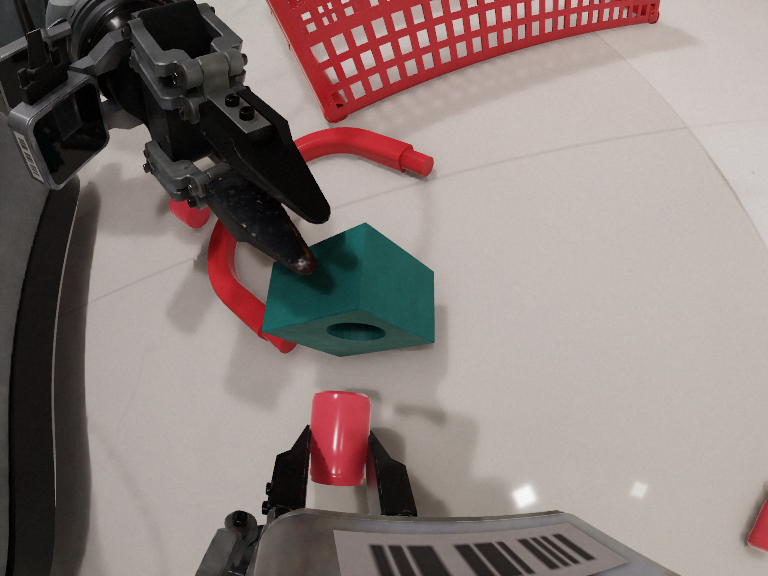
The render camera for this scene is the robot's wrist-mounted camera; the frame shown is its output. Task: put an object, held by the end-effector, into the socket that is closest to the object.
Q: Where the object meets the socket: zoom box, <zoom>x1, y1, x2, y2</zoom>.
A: <zoom>220, 260, 470, 510</zoom>
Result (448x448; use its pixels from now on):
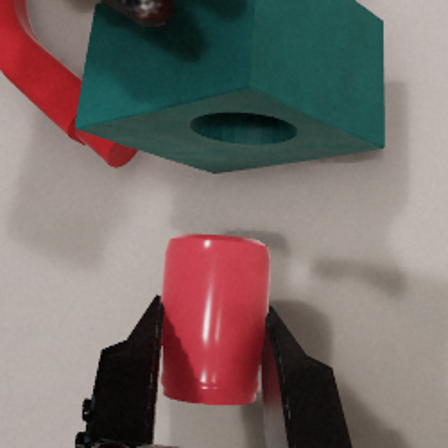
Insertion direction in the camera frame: [0.04, -0.91, 0.40]
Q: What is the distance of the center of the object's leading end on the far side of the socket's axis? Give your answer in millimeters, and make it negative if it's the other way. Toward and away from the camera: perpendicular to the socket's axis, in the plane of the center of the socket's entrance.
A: 5.4
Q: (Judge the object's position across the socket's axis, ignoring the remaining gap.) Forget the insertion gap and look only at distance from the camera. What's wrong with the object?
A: Too far from the camera.
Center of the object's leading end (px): (219, 238)
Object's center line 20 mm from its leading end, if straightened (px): (214, 314)
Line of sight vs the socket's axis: 73 degrees
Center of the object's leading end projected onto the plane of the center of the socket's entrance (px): (226, 134)
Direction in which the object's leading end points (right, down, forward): [0.05, -0.93, 0.36]
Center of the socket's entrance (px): (243, 129)
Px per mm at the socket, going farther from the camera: 1.1
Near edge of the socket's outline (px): (245, 112)
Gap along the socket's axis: 28.5 mm
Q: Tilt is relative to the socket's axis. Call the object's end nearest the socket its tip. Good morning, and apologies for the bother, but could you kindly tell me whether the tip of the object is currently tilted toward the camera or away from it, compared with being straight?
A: Toward
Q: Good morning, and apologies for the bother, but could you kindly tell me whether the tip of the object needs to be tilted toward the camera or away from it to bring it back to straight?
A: Away
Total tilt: 3 degrees
